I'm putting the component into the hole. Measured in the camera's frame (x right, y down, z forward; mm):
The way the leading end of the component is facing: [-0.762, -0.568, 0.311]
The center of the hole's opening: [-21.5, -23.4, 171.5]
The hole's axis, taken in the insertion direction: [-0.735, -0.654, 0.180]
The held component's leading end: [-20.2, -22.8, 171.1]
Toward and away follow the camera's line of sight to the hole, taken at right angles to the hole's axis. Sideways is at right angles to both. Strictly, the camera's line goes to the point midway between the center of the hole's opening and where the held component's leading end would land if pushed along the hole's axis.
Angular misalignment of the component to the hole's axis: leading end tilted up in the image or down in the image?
down
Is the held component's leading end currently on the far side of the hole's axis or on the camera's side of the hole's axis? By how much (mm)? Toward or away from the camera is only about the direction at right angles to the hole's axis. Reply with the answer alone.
camera's side, 0.2 mm
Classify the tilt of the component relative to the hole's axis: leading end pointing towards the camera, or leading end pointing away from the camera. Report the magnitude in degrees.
away, 8°
